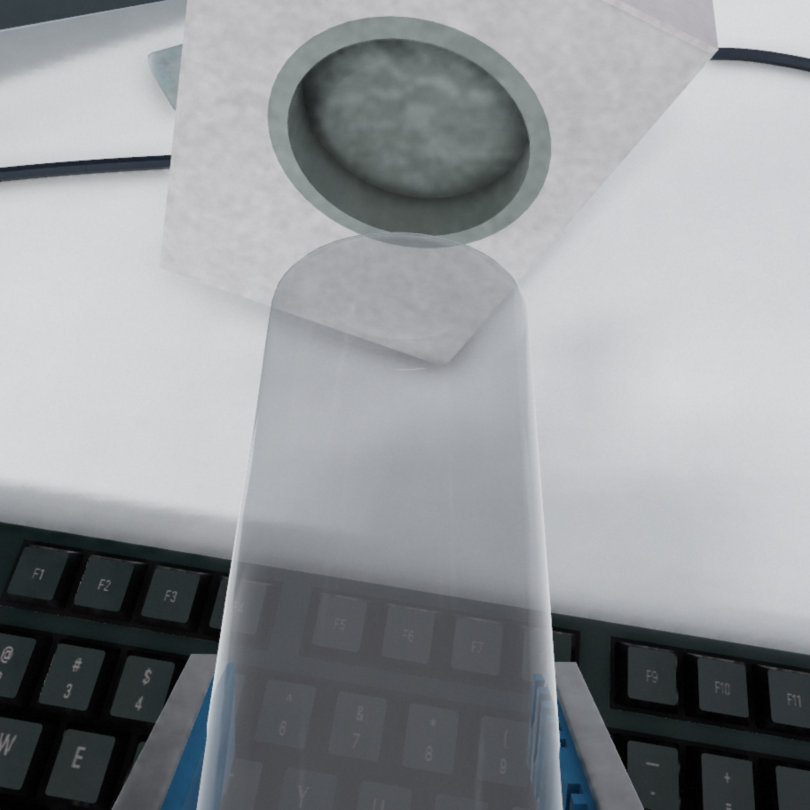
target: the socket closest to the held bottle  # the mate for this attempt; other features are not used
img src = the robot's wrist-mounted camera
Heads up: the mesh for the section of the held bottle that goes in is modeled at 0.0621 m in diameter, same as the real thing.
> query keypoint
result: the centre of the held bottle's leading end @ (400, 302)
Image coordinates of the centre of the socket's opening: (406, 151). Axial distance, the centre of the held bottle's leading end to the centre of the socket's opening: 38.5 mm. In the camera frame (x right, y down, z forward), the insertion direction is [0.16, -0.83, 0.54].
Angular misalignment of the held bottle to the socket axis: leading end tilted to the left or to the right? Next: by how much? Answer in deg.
left, 8°
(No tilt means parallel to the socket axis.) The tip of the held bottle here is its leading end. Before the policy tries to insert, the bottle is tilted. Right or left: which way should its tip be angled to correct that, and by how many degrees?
Right, 8 degrees
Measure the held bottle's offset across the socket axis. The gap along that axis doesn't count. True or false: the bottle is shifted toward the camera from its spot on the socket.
False
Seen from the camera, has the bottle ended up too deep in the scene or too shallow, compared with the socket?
Too deep
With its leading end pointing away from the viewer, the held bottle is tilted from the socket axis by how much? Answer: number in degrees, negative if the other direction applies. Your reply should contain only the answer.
-2
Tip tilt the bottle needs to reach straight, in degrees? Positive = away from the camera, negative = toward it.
+2°
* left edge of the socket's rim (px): (287, 121)
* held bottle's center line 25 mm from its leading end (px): (397, 392)
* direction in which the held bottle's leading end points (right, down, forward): [0.03, -0.87, 0.49]
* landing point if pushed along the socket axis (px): (424, 193)
